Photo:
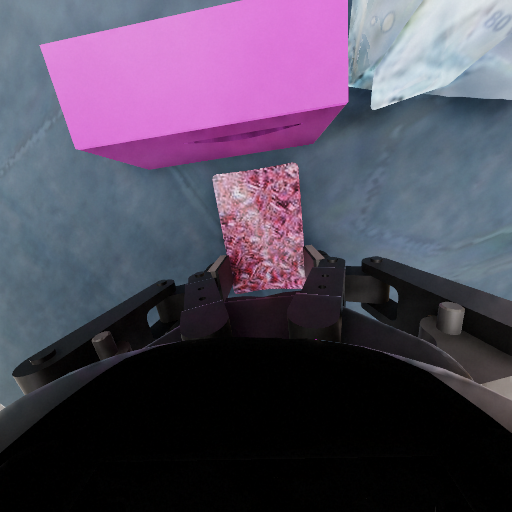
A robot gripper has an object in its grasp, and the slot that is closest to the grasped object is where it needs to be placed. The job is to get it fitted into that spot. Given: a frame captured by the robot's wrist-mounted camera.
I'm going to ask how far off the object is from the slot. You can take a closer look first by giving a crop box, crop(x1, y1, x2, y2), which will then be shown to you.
crop(130, 70, 400, 340)
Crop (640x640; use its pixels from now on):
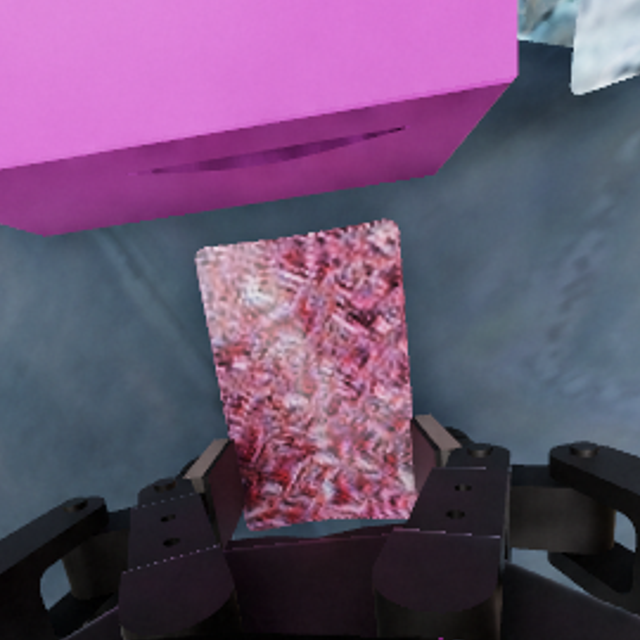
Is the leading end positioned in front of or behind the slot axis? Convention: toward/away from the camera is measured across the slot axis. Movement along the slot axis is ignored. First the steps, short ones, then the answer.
Leading end at (293, 234), slot at (266, 157)
Gap along the axis ≈ 10.9 mm
Pushed straight in, it lands at (288, 190)
Its miss has a component of 35.2 px away from the viewer
Scale that way ≈ 1.28 px/mm
Offset = 35.2 / 1.28 = 27.5 mm
So: behind
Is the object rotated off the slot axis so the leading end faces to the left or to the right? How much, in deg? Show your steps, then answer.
Leading end at (293, 234)
50 mm back along its center line: (317, 410)
If it were straight, that would be at (315, 411)
The difference has a component of 1.7 px to the right
At about 3.28 px/mm, that's 1.7 / 3.28 = 0.5 mm
Its back end leans asin(0.5 / 50) = 1° that way, so its leading end points to the left
So: 1° left
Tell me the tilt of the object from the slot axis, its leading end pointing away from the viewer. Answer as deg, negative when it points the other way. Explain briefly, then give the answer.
If it were straight, the object would be seen about 81° from end-on
It's seen about 82° from end-on
Its back end leans 82 - 81 = 1° away from the viewer, so its leading end points toward the viewer
So: -1
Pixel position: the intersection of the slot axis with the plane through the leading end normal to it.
(273, 214)
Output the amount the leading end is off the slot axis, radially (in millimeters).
27.9
